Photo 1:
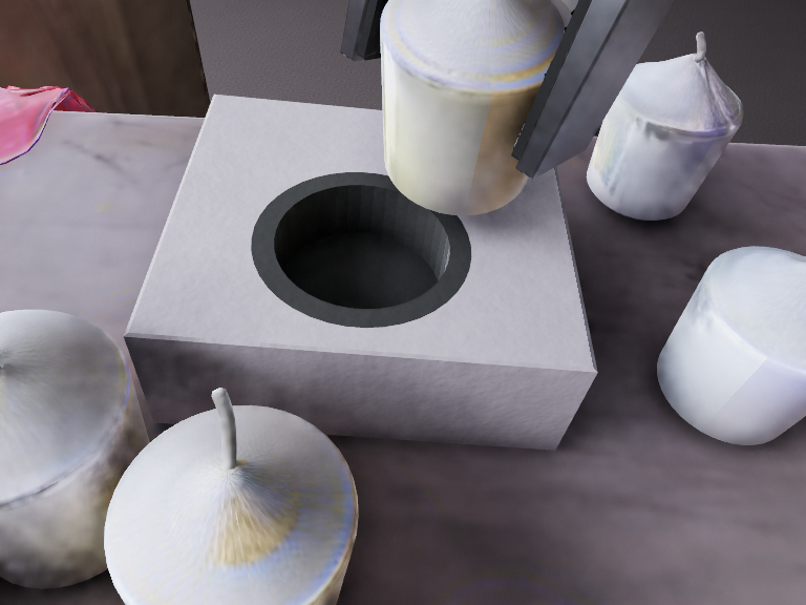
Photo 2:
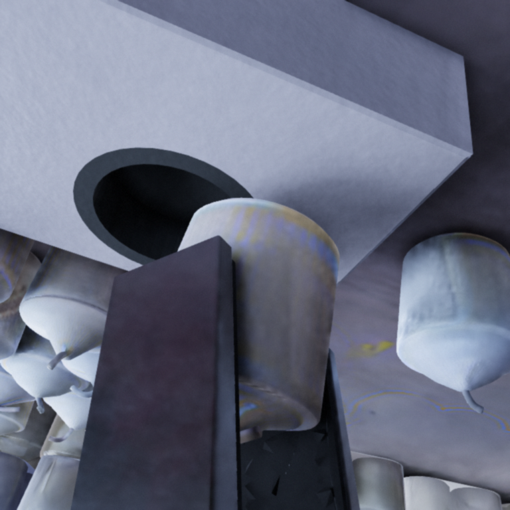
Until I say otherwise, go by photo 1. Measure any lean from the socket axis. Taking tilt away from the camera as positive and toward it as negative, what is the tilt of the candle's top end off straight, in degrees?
-9°
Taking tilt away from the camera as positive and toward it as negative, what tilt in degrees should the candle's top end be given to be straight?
+9°
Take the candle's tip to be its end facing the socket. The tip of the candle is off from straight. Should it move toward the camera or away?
toward
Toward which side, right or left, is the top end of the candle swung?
left
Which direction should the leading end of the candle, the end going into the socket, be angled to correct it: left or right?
left
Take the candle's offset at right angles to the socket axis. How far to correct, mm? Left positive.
19.1 mm
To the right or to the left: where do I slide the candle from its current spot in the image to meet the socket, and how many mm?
To the left, 19.1 mm
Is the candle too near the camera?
No
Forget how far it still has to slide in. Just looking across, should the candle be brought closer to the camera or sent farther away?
closer
